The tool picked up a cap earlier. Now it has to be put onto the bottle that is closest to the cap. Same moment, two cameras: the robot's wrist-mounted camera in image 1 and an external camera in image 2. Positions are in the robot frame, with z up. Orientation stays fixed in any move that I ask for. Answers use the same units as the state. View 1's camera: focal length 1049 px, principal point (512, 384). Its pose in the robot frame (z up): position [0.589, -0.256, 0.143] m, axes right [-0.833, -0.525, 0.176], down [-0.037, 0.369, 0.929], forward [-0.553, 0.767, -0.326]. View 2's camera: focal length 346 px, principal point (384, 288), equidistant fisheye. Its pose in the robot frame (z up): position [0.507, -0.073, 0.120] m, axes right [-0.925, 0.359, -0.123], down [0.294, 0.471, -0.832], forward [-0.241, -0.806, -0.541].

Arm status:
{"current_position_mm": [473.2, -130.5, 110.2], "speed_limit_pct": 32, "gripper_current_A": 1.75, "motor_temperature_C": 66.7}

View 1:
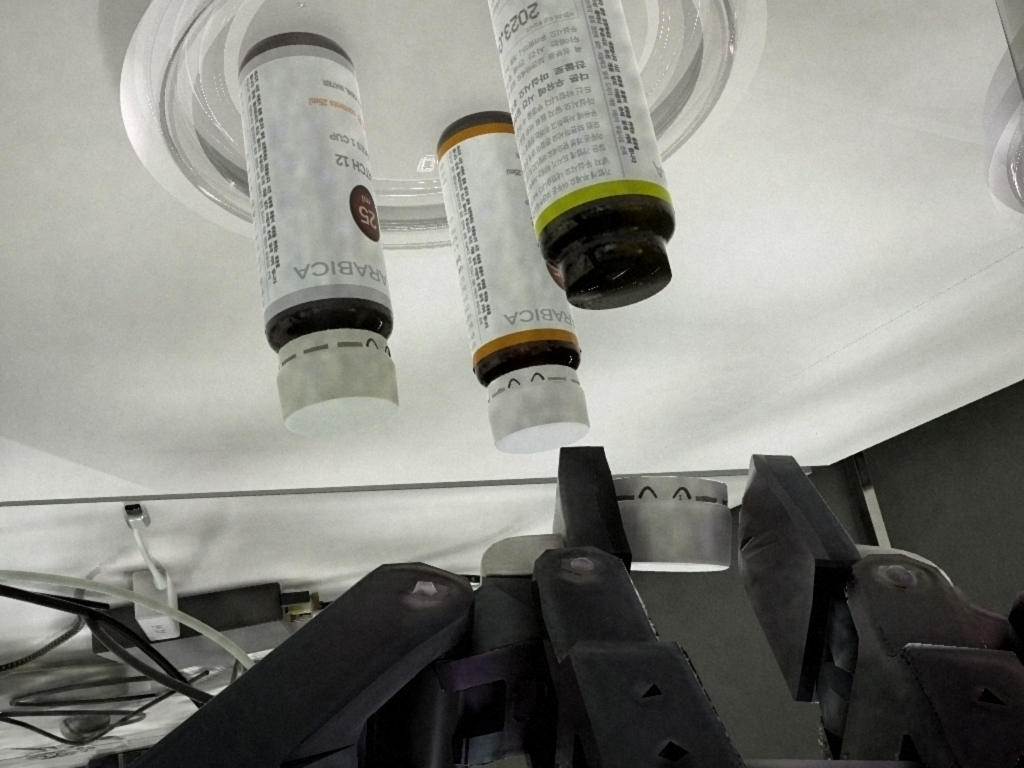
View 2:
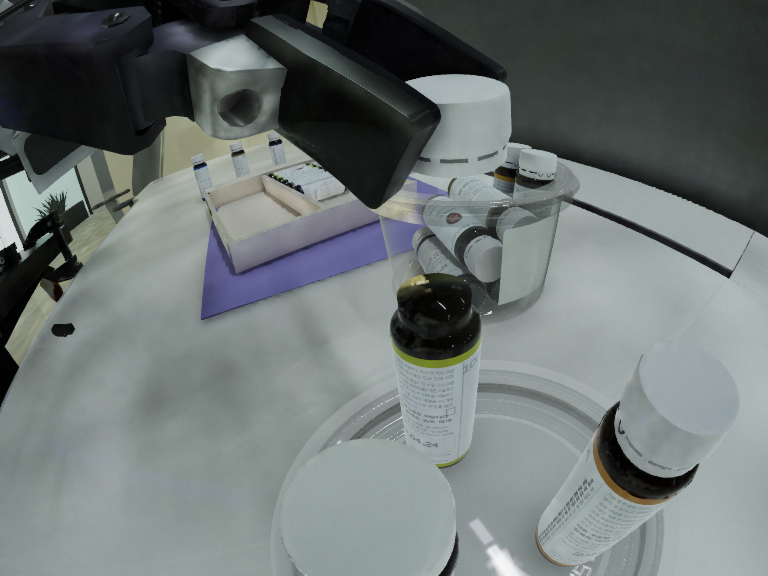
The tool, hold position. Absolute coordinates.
[473.2, -130.5, 110.2]
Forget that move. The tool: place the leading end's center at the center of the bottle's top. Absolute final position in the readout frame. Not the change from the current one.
[477.1, -135.1, 76.6]
